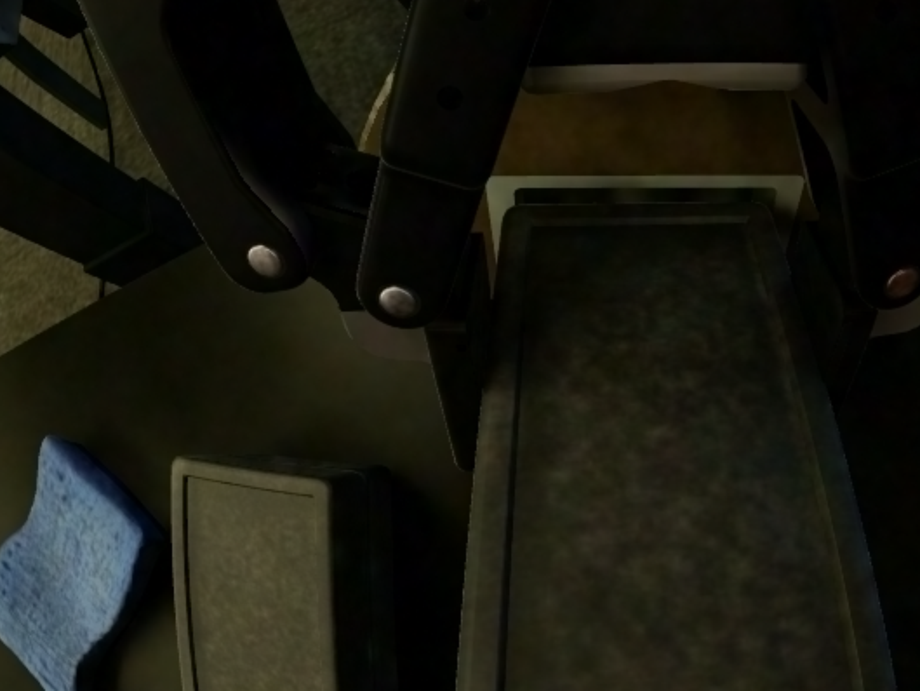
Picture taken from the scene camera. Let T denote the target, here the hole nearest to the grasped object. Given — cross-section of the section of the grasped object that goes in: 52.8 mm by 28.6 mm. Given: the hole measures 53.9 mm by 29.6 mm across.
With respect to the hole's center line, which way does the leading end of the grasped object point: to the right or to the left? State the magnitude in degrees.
left, 1 degree

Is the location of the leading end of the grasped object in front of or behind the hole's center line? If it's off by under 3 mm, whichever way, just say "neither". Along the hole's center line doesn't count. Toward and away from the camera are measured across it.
neither

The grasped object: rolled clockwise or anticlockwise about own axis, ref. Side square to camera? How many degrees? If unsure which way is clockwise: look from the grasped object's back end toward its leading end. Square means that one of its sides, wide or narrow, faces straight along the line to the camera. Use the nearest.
clockwise, 7 degrees

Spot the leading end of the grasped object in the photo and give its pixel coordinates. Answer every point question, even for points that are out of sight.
[635, 250]

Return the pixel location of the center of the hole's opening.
[644, 241]

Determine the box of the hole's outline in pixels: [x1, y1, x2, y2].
[513, 186, 778, 288]

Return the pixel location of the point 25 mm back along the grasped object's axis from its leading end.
[644, 346]

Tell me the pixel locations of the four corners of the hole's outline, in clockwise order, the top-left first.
[513, 188], [778, 186], [754, 285], [523, 288]

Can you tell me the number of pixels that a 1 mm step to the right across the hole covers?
4.7

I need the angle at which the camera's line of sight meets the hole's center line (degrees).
44 degrees

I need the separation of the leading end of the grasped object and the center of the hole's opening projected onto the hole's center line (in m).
0.0032 m

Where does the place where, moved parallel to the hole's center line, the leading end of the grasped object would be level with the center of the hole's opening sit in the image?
[634, 239]

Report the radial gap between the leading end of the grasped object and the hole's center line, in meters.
0.0023 m
